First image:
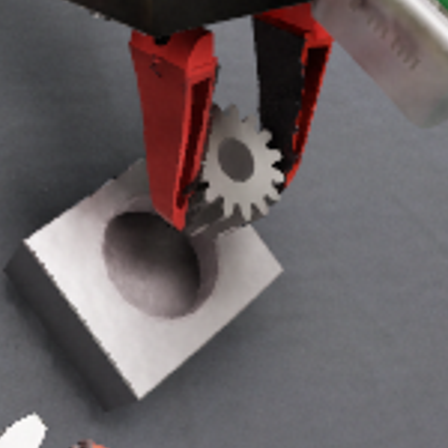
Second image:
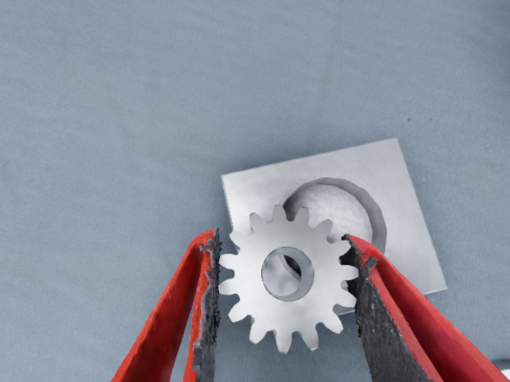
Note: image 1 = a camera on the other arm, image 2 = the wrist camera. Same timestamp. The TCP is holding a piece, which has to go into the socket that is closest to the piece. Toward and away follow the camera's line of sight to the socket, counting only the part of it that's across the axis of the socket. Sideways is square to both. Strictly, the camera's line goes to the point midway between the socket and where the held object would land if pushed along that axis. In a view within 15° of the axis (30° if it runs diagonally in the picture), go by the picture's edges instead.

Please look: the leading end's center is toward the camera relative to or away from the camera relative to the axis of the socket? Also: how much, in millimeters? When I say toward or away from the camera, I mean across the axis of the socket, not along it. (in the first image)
Away, 26.6 mm

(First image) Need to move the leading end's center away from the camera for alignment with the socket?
No

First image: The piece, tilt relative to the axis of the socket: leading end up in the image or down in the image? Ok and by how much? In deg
Up, 7°

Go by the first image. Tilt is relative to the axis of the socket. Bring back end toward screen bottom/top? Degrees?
Toward screen top, 7°
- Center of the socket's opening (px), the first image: (162, 255)
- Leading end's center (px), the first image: (199, 183)
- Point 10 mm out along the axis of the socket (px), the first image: (173, 246)
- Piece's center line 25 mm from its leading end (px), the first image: (235, 160)
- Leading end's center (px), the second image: (281, 275)
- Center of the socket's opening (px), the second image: (331, 230)
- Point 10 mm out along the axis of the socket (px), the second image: (338, 229)
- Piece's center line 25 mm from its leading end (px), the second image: (287, 273)
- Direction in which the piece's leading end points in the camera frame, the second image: [0.02, 0.30, 0.95]
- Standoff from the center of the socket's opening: 10.2 mm
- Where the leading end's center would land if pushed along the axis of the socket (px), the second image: (279, 272)
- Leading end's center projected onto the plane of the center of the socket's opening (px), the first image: (188, 194)

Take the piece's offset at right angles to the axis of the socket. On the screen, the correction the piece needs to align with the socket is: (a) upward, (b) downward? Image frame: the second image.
(a) upward

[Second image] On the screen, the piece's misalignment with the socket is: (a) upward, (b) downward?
(b) downward

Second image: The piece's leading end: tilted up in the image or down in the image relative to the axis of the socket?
Down

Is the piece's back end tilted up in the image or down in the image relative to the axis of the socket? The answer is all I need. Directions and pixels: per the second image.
Up

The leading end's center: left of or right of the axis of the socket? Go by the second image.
Left

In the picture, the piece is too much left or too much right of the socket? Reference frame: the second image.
Too much left
